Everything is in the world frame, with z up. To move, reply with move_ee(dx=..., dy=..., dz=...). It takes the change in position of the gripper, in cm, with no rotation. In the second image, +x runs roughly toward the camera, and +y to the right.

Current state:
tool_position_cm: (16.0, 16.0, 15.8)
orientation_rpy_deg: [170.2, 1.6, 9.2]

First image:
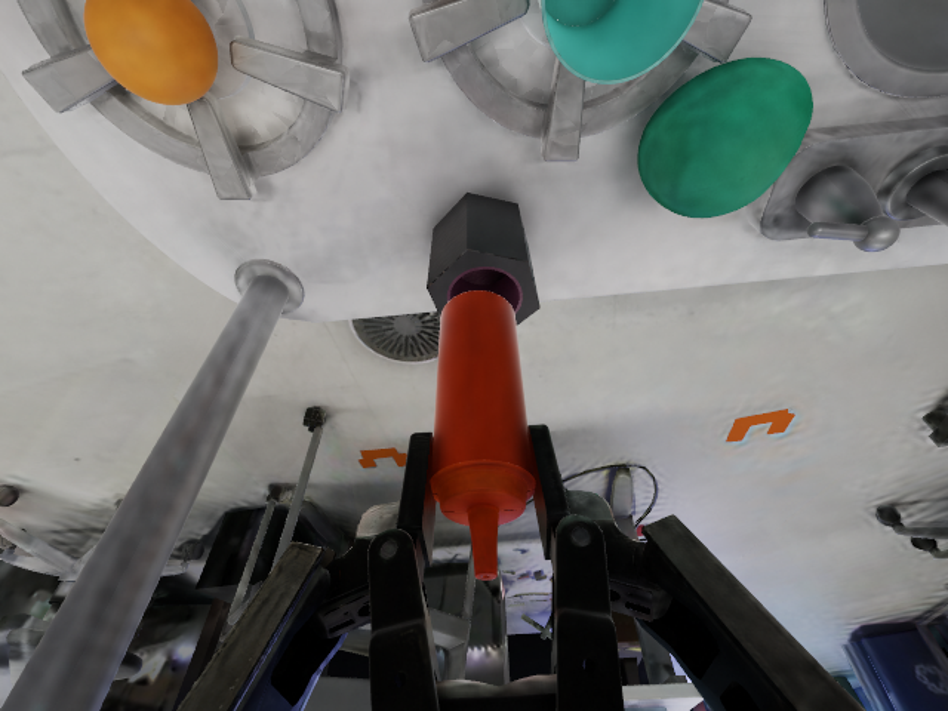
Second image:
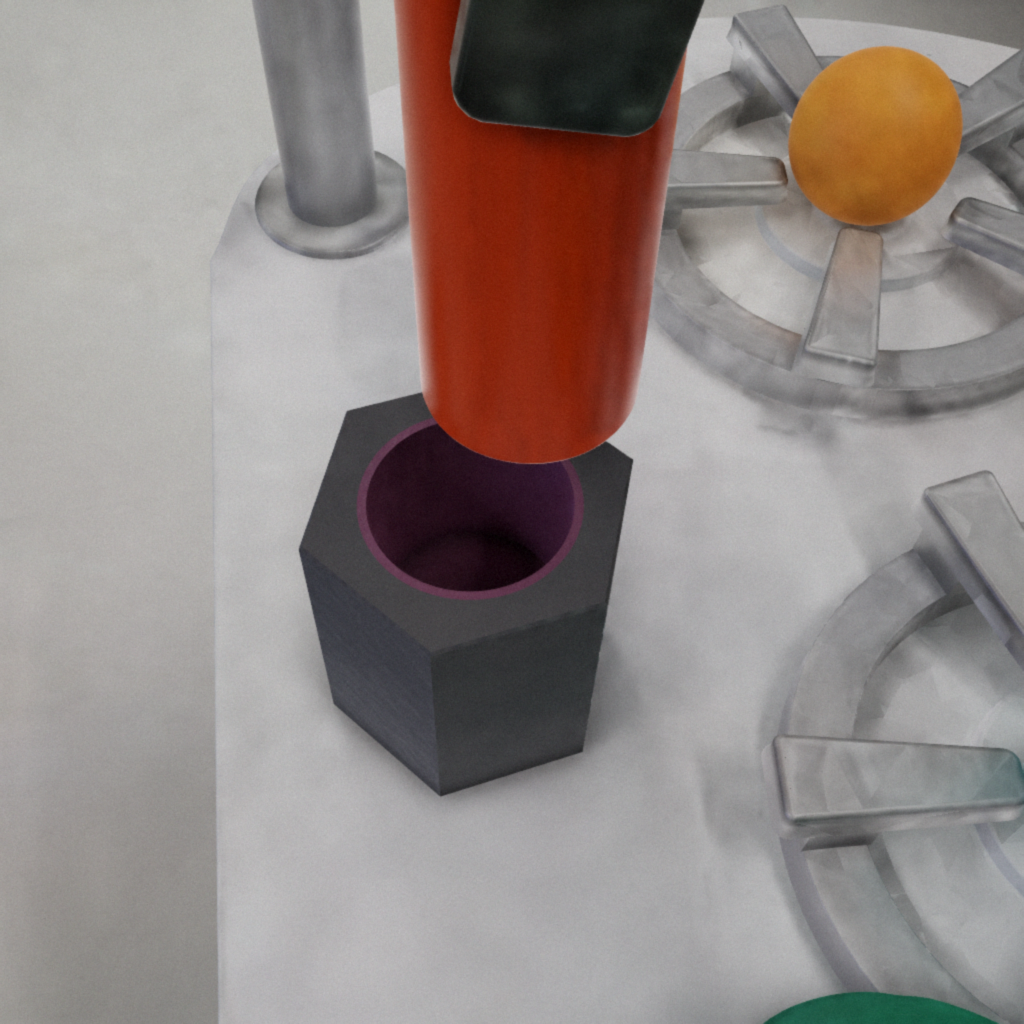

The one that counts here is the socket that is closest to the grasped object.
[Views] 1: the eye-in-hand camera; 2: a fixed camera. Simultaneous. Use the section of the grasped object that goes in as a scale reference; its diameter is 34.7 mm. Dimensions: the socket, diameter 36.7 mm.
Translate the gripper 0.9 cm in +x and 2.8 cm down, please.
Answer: move_ee(dx=0.9, dy=0.0, dz=-2.8)
